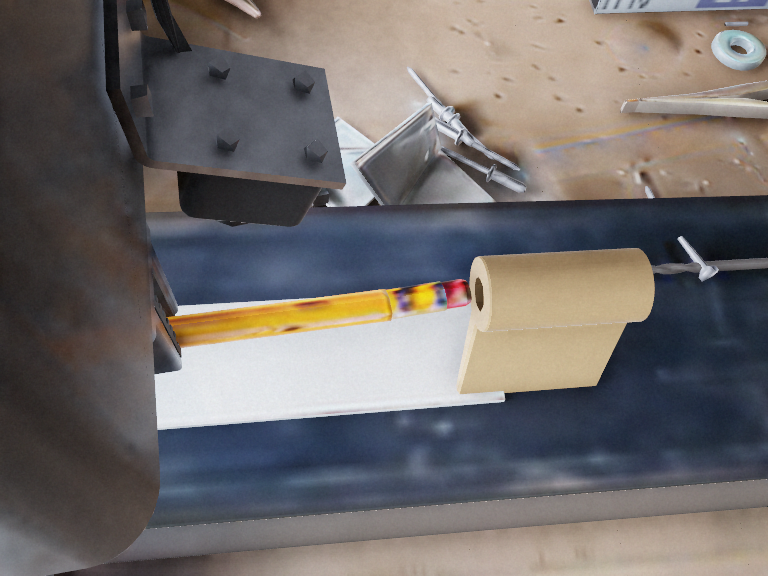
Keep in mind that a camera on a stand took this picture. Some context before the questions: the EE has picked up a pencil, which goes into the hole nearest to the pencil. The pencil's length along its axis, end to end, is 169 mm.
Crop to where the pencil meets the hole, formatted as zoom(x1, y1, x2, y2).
zoom(350, 210, 500, 360)
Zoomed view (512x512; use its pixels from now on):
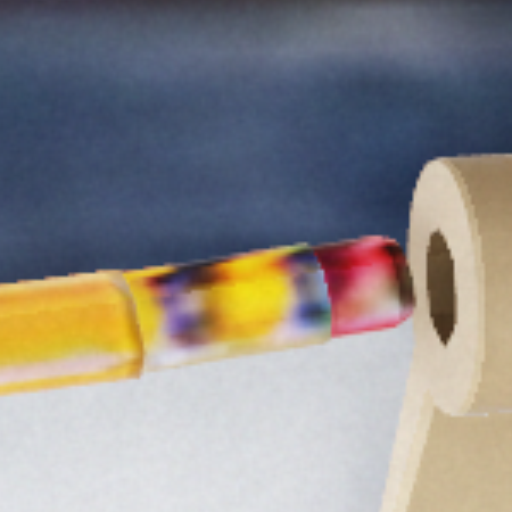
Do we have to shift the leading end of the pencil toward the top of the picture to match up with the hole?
no
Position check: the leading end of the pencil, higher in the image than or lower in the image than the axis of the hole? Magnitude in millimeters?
higher, 0.8 mm
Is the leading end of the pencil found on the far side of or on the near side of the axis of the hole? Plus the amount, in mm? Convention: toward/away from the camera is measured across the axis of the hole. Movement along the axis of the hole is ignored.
far side, 0.5 mm
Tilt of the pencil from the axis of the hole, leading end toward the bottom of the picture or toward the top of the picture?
up
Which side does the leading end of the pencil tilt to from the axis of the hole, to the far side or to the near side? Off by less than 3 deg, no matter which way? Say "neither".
neither
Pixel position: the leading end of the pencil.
(404, 280)
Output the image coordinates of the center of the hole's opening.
(441, 287)
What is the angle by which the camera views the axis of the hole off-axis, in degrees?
75 deg
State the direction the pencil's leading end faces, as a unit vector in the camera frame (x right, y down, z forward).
[0.98, -0.14, 0.15]
